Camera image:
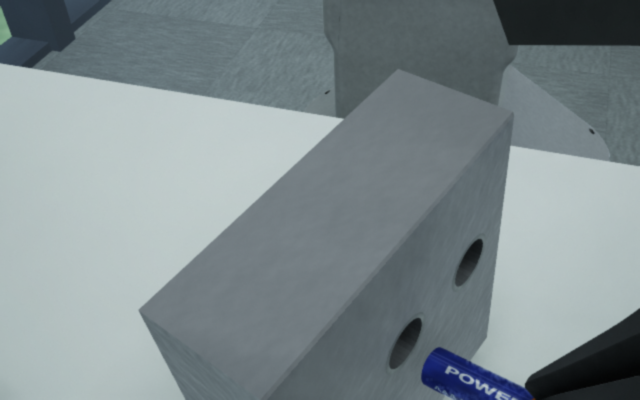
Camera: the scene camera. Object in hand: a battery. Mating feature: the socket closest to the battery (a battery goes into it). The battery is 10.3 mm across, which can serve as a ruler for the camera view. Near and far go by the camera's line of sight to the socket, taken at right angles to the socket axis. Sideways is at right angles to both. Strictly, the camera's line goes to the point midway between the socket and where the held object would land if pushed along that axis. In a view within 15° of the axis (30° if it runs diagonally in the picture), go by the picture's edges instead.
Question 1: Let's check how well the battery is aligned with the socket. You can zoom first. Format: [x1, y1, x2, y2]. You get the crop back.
[370, 250, 520, 400]
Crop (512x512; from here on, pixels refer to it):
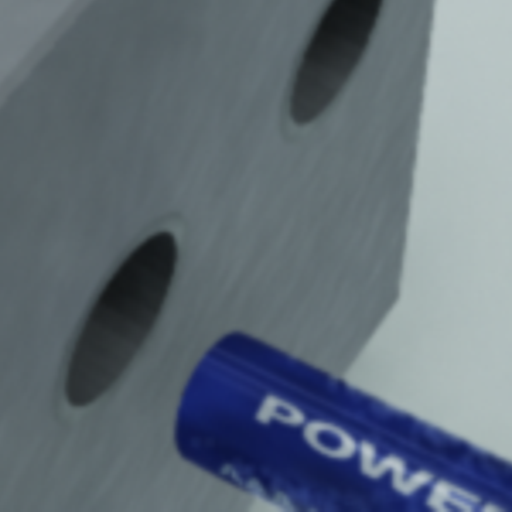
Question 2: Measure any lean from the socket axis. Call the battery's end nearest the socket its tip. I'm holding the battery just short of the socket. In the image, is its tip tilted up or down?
Down
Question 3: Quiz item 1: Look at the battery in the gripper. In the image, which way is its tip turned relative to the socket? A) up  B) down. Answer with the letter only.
B
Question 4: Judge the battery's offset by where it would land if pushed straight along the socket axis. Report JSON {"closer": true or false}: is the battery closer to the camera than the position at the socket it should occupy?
{"closer": false}
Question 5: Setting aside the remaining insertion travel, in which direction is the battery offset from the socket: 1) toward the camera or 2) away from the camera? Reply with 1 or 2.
2
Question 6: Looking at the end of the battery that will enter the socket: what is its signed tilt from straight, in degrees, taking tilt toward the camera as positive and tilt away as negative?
-11°
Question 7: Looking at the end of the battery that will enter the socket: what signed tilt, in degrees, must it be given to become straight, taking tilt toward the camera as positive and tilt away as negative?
11°
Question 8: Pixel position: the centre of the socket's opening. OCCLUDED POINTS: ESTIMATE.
[122, 319]
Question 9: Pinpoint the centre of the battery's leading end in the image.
[206, 392]
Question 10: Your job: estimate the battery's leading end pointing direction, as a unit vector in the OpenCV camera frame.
[-0.73, -0.27, 0.63]
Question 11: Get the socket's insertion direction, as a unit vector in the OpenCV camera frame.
[-0.78, -0.40, 0.49]
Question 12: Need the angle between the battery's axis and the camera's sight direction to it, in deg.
64°
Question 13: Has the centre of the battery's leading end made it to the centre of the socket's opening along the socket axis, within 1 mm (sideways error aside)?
No
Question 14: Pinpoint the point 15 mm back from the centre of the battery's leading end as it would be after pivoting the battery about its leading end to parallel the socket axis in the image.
[385, 500]
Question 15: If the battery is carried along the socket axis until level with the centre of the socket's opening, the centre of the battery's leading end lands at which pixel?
[124, 342]
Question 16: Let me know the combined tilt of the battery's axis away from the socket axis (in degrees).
11°
